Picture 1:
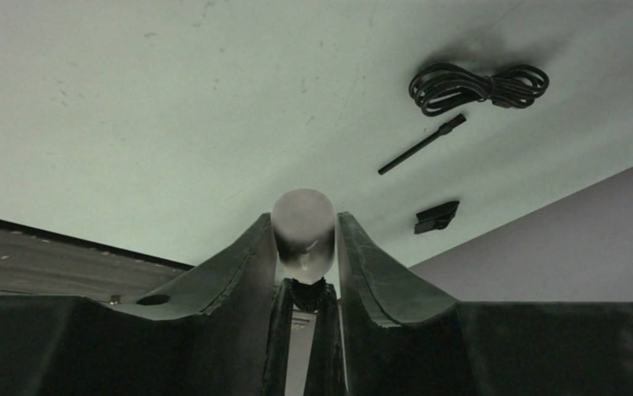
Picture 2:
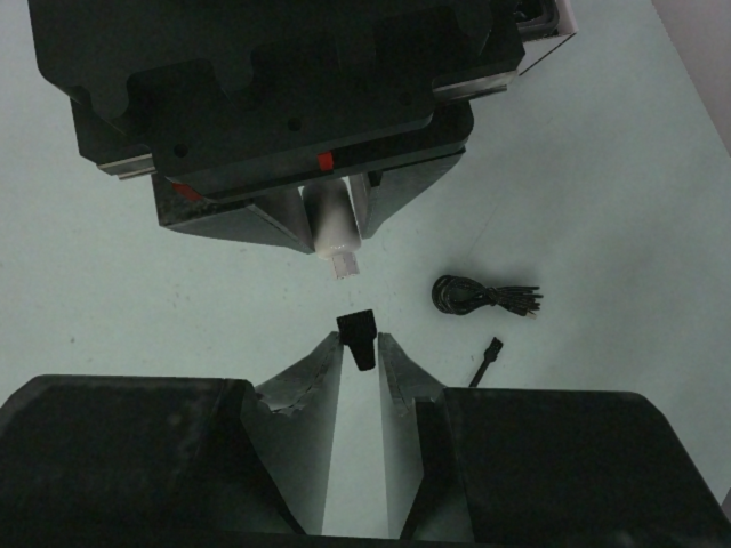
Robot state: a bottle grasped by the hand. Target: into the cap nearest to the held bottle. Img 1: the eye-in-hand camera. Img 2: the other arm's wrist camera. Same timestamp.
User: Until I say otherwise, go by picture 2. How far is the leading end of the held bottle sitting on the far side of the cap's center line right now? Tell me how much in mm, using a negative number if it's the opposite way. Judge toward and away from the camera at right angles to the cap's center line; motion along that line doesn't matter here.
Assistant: -0.4
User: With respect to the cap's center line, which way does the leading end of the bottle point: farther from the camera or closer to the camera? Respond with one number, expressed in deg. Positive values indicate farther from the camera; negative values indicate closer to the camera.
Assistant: -0.2
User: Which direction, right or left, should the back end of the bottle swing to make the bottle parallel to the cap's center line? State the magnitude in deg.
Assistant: 1.1 degrees right
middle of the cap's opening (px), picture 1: [308, 285]
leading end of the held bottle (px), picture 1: [308, 270]
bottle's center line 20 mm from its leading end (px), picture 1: [306, 245]
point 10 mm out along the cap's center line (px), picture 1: [307, 275]
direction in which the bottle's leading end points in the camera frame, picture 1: [0.03, 0.58, 0.81]
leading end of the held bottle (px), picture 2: [346, 277]
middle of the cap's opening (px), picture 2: [354, 313]
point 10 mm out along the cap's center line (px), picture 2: [348, 290]
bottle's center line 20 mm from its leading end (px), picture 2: [335, 232]
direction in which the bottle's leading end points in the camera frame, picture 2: [0.25, 0.96, -0.09]
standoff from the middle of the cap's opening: 15.5 mm
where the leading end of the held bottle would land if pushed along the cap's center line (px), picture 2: [355, 312]
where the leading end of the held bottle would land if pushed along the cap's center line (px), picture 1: [309, 286]
